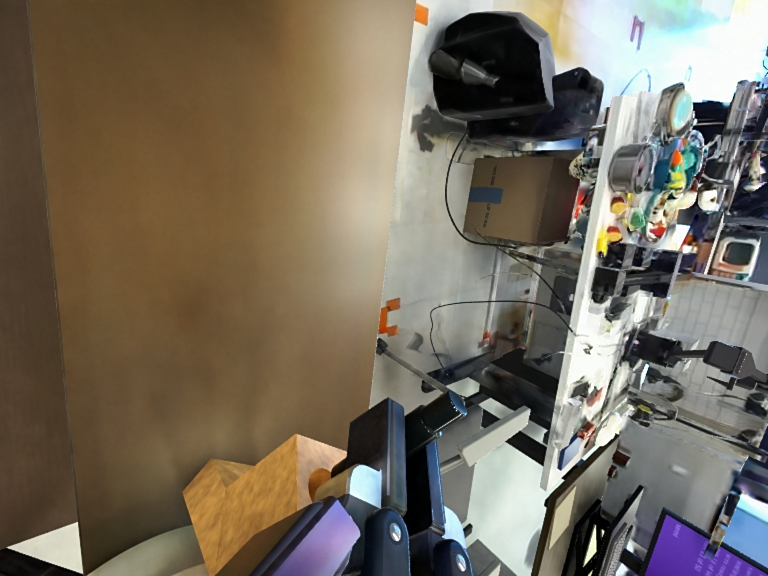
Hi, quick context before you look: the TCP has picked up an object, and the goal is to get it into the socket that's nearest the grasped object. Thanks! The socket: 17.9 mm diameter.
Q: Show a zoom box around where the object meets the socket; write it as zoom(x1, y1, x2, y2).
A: zoom(270, 390, 440, 560)
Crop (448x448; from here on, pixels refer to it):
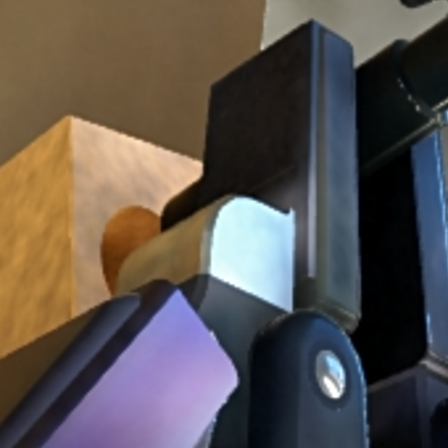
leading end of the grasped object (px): (190, 237)
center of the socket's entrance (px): (148, 268)
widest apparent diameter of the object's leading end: 90 px
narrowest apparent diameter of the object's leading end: 55 px
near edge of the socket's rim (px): (110, 294)
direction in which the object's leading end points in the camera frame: [-0.72, 0.62, 0.31]
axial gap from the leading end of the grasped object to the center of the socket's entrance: 7 mm
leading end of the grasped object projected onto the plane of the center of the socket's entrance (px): (155, 261)
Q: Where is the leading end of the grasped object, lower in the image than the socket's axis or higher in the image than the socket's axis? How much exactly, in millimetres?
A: 0 mm
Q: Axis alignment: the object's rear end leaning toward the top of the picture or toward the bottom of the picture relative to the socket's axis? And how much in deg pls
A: down, 0.4°
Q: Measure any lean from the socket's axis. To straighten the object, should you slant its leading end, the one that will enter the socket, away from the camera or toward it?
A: toward
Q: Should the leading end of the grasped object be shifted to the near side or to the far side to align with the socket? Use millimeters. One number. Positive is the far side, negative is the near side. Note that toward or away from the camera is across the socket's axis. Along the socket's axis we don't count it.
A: -2
